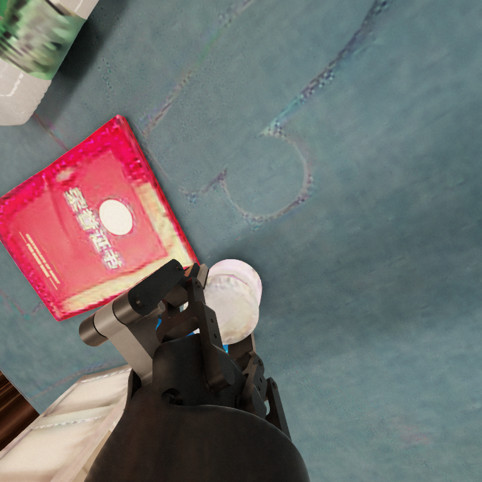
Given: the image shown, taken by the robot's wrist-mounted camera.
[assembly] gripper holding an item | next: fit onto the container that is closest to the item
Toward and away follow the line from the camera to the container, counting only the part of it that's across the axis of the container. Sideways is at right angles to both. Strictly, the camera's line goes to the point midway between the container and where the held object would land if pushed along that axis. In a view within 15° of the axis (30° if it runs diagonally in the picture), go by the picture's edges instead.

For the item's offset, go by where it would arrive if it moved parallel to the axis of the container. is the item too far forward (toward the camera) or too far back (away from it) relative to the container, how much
too far forward, 4.1 mm
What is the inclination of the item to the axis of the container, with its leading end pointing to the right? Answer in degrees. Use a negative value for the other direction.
-9
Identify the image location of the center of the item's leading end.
(222, 307)
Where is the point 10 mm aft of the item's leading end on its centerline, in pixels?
(220, 315)
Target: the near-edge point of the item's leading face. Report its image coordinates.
(236, 278)
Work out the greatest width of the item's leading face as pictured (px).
73 px
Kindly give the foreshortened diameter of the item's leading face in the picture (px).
61 px
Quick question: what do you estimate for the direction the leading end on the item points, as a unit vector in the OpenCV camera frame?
[0.06, -0.33, 0.94]
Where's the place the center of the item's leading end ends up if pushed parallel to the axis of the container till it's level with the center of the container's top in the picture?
(227, 296)
